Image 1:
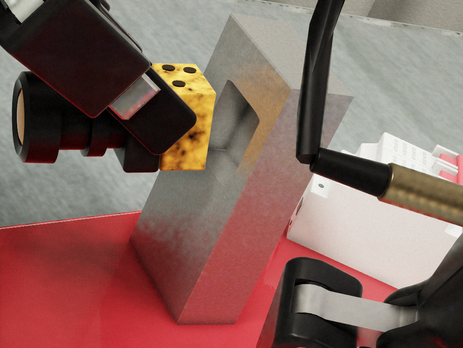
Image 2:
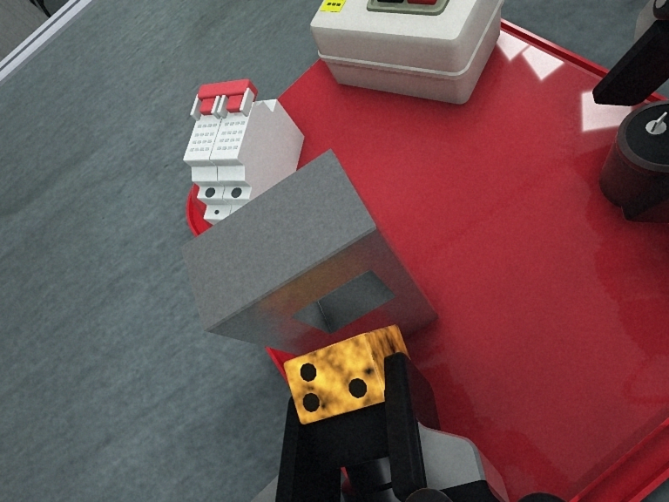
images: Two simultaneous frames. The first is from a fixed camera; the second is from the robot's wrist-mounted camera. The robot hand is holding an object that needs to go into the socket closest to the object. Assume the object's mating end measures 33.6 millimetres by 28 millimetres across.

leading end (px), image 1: [200, 116]
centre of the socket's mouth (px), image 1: [227, 134]
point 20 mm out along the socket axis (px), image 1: [184, 129]
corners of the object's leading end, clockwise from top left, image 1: [196, 62], [217, 92], [205, 171], [185, 138]
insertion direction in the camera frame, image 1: [0.82, 0.06, 0.57]
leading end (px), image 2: [344, 341]
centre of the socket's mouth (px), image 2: [347, 305]
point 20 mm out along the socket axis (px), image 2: [374, 359]
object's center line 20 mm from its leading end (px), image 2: [365, 404]
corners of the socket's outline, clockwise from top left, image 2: [289, 316], [369, 268], [396, 296], [330, 334]
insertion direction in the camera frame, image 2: [-0.40, -0.79, 0.47]
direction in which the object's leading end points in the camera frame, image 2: [-0.32, -0.92, 0.24]
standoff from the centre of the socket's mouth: 11.1 mm
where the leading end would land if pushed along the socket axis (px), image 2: [330, 311]
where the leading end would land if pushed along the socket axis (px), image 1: [224, 119]

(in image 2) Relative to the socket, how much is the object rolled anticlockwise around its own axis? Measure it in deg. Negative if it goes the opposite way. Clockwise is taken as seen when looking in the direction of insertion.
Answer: 9

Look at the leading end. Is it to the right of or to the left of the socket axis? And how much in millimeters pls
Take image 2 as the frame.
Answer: 6.2 mm left

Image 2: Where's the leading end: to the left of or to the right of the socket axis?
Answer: left

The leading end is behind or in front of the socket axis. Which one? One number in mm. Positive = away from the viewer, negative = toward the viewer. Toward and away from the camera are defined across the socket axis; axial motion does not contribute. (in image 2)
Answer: -1.8

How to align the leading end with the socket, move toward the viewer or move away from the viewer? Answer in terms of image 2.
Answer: away

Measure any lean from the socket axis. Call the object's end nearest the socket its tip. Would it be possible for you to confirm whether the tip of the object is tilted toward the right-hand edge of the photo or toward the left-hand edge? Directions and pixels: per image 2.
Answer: It is tilted toward the right-hand edge.

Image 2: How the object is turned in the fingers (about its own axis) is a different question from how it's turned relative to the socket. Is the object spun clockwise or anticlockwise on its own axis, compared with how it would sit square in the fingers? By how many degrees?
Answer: 0 degrees

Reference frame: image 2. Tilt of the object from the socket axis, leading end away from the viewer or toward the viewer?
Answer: toward
